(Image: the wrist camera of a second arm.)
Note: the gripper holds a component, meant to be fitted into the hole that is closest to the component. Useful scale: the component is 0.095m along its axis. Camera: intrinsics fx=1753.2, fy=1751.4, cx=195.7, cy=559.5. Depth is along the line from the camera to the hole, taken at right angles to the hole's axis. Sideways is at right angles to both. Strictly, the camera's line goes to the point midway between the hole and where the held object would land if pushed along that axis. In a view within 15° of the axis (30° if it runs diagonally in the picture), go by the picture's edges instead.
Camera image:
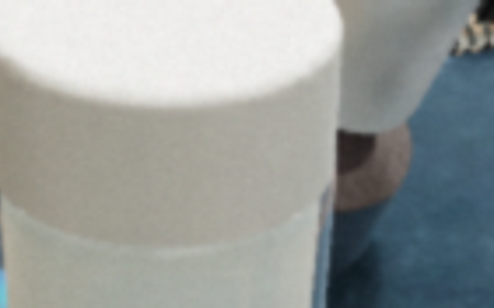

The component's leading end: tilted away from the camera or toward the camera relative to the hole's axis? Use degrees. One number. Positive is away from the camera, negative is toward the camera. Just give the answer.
7
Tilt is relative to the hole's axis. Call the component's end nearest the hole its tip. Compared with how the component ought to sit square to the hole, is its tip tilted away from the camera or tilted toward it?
Away from the camera
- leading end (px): [357, 78]
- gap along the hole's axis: 29.7 mm
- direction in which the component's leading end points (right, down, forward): [-0.23, 0.33, 0.92]
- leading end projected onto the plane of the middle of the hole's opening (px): [329, 132]
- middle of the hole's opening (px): [312, 123]
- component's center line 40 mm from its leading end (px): [394, 8]
